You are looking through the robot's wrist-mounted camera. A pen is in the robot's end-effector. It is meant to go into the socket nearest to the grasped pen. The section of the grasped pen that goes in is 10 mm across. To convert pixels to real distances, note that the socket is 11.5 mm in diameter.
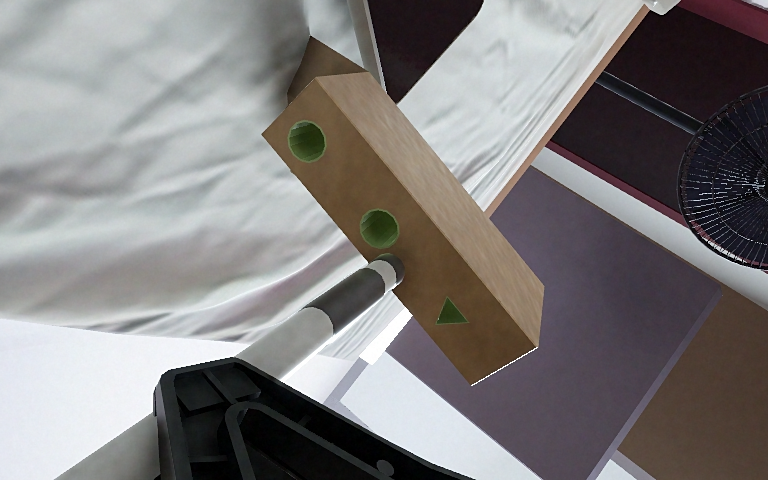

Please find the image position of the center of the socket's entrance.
(379, 228)
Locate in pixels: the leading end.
(390, 268)
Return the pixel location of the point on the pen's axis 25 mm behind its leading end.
(355, 295)
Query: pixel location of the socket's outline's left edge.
(361, 227)
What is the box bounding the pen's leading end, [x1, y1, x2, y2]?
[374, 252, 405, 285]
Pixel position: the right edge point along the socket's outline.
(397, 230)
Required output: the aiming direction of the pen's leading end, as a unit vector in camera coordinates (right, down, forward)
[0.35, -0.22, 0.91]
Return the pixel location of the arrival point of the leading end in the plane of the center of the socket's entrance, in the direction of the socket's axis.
(395, 262)
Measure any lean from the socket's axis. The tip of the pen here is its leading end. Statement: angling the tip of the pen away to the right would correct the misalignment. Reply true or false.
false
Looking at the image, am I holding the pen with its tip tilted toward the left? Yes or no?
No
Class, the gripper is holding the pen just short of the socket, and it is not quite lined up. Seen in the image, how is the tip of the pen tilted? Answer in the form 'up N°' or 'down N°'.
down 5°
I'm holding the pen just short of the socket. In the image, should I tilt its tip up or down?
Up
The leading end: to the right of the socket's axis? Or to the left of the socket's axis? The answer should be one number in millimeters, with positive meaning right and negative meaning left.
5
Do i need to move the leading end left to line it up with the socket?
yes
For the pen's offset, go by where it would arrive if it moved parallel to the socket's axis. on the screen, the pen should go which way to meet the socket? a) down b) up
b
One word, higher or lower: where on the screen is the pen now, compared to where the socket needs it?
lower
